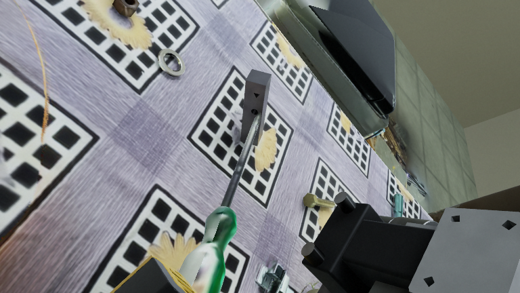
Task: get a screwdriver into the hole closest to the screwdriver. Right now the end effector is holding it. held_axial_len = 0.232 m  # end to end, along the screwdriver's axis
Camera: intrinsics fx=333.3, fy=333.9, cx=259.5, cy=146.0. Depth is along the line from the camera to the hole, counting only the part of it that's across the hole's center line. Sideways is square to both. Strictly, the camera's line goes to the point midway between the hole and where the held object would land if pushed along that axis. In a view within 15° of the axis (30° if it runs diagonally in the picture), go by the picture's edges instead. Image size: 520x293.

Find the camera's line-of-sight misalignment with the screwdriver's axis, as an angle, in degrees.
27°
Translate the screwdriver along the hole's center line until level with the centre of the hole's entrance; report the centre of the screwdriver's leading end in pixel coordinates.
[259, 113]
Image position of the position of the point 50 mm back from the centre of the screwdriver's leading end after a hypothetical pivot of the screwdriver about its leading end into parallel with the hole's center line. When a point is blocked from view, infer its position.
[243, 147]
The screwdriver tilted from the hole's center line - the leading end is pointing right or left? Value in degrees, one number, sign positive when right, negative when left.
-1
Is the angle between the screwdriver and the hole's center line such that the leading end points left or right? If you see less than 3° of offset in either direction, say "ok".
ok
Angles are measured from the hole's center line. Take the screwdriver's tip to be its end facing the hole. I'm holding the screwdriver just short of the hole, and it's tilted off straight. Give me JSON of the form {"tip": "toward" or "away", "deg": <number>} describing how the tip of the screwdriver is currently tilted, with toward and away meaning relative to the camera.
{"tip": "away", "deg": 15}
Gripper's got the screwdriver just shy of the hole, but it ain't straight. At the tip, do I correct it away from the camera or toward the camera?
Toward
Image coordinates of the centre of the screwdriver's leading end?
[259, 113]
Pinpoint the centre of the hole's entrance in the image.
[254, 111]
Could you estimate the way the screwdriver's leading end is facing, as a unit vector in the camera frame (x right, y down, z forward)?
[0.17, -0.51, 0.84]
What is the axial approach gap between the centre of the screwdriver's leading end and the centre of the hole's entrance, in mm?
0.7 mm
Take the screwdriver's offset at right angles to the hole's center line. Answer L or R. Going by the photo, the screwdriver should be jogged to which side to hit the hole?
L
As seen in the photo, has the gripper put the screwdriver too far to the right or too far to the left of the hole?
It has put it too far to the right.
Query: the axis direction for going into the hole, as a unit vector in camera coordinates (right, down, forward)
[0.29, -0.68, 0.67]
